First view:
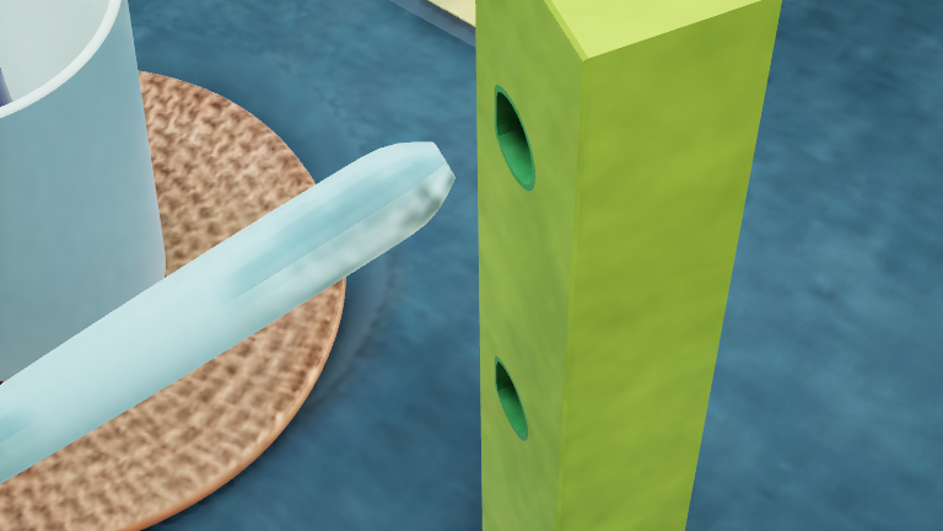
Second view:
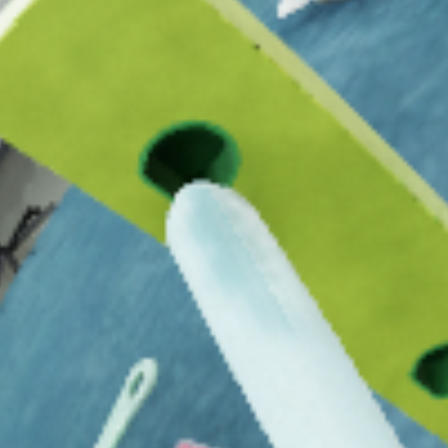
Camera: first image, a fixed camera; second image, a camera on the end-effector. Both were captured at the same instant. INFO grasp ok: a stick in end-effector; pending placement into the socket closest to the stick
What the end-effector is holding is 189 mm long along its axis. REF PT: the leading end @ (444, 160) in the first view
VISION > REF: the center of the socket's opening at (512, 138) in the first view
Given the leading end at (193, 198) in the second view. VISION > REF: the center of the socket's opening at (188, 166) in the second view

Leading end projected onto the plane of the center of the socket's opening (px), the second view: (188, 168)
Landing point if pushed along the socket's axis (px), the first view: (511, 137)
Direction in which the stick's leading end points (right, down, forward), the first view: [0.85, -0.52, -0.05]
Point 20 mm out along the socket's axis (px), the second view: (198, 221)
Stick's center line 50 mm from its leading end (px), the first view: (173, 327)
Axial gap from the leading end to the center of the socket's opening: 11 mm
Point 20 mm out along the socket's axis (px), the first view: (393, 178)

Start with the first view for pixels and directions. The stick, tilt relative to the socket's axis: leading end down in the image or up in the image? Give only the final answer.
Up

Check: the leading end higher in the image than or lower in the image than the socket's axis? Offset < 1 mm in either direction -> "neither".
neither

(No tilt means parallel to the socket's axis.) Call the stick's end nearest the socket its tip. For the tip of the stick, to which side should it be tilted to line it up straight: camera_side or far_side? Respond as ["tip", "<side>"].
["tip", "far_side"]

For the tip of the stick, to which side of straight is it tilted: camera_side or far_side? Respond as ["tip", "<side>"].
["tip", "camera_side"]
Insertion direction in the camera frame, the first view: [0.92, -0.33, 0.23]
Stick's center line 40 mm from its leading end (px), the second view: (295, 378)

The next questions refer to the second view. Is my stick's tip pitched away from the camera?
No.

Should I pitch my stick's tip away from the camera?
Yes.
